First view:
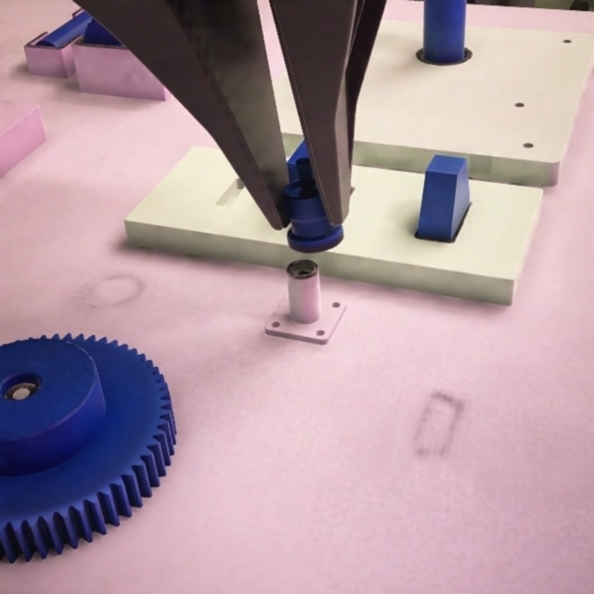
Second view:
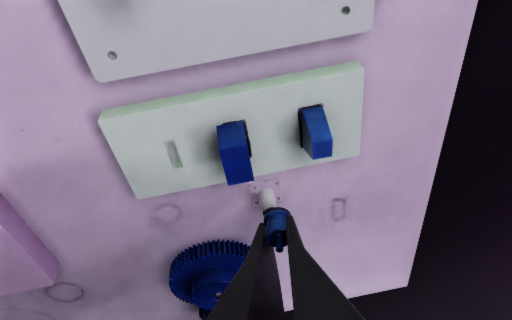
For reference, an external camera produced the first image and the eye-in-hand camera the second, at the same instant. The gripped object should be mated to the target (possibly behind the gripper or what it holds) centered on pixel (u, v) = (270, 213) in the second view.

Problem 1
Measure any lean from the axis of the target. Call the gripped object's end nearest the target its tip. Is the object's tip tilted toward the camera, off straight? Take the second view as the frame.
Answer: No.
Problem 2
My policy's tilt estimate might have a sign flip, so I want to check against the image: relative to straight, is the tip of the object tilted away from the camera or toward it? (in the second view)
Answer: The tip is tilted away from the camera.
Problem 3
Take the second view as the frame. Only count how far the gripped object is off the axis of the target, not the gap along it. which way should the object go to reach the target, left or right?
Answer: left
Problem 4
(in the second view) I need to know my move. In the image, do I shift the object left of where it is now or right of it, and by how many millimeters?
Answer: Left of it, 3.0 mm
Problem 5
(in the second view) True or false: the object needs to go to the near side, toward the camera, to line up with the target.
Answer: False
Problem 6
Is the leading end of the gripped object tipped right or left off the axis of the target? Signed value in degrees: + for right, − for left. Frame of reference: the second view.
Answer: 7
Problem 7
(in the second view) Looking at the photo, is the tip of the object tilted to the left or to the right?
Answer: To the right.
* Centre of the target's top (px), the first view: (302, 268)
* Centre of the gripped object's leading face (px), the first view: (316, 241)
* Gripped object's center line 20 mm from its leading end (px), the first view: (304, 167)
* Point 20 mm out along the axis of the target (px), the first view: (297, 200)
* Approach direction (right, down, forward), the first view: [0.07, 0.80, 0.59]
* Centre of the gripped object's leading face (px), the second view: (277, 216)
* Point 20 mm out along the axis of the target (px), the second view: (277, 243)
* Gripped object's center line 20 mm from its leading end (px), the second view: (279, 247)
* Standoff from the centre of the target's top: 6.5 mm
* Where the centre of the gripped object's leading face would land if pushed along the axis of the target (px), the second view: (275, 207)
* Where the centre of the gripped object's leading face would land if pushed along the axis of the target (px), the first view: (317, 262)
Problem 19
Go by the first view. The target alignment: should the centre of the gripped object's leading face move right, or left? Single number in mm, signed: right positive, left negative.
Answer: -4.0
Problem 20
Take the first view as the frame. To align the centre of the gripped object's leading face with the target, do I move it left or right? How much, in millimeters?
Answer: Left, 4.0 mm
